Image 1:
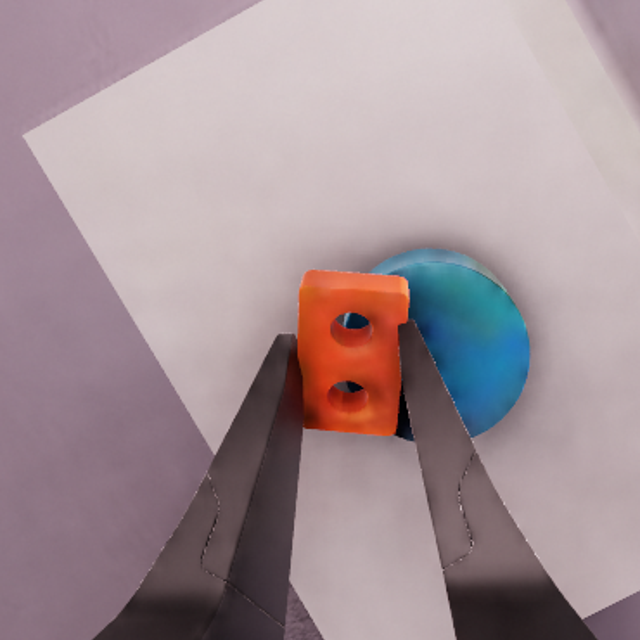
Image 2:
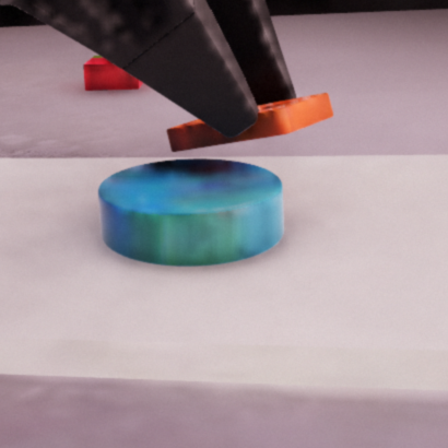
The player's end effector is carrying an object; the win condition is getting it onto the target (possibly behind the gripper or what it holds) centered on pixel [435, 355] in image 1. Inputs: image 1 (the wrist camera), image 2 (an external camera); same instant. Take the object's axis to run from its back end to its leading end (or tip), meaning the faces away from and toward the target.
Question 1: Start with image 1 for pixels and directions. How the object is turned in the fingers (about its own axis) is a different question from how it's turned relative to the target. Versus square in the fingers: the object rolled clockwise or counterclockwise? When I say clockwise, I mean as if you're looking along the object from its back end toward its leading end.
clockwise
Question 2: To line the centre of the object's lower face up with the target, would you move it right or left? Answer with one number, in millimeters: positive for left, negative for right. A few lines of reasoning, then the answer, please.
Leading end at [351, 344], target at [435, 355]
Gap along the axis ≈ 9.7 mm
Pushed straight on, it lands at [352, 328]
Its miss has a component of 80.1 px left
Scale that way ≈ 3.67 px/mm
Offset = 80.1 / 3.67 = 21.8 mm
So: -21.8
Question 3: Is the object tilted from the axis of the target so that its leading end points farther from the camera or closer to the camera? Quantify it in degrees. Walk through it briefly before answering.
If it were straight, the object would be seen about 25° from end-on
It's seen about 40° from end-on
Its back end leans 40 - 25 = 15° farther from the camera, so its leading end points closer to the camera
So: 15° closer
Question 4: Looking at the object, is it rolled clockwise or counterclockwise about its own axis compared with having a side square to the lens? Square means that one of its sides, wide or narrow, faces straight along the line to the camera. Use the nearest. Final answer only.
counterclockwise
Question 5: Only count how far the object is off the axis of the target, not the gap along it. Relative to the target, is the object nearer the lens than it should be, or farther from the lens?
Nearer
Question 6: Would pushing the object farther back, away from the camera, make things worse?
No
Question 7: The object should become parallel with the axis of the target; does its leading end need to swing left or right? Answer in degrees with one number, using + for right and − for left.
-3
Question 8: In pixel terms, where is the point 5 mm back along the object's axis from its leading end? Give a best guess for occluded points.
[350, 358]
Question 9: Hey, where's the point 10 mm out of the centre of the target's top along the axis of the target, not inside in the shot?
[439, 374]
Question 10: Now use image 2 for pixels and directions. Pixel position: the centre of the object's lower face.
[250, 134]
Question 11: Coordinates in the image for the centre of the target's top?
[188, 183]
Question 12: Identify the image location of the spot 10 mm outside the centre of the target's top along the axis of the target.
[186, 148]
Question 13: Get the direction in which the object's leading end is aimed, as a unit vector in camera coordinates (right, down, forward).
[0.24, 0.97, -0.04]
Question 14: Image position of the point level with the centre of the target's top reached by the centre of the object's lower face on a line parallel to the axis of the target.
[252, 166]
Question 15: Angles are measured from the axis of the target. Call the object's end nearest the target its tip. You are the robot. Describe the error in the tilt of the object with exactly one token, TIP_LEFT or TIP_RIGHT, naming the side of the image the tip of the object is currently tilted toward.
TIP_RIGHT
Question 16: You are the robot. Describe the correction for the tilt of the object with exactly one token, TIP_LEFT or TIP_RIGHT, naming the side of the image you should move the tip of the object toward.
TIP_LEFT
